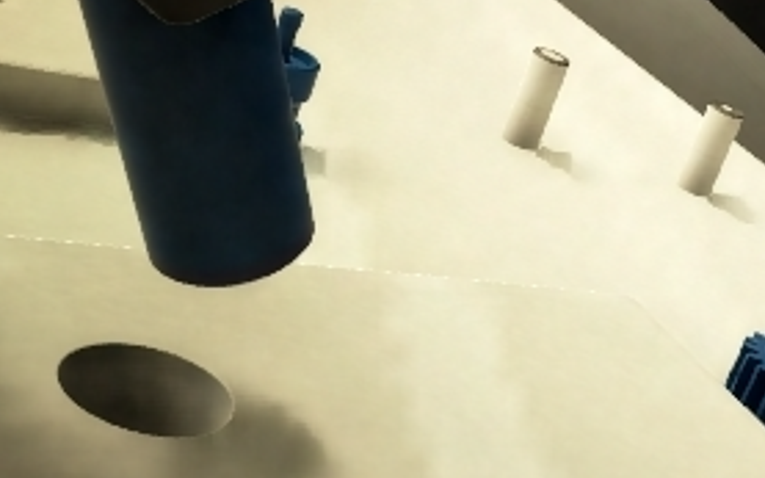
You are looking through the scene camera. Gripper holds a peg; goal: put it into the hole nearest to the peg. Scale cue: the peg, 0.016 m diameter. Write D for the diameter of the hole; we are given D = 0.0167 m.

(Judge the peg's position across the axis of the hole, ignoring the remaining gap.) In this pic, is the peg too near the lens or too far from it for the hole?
Too far

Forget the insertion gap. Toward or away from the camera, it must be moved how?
Toward the camera

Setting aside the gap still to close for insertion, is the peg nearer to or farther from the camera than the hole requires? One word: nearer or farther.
farther

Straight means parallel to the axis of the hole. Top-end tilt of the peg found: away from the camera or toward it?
The top end is tilted 14° toward the camera.

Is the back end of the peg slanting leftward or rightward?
It slants leftward.

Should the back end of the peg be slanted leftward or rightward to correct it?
It should be slanted rightward.

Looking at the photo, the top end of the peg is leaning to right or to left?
left

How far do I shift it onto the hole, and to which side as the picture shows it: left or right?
3.6 mm to the left

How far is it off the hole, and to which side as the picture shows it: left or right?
3.6 mm to the right
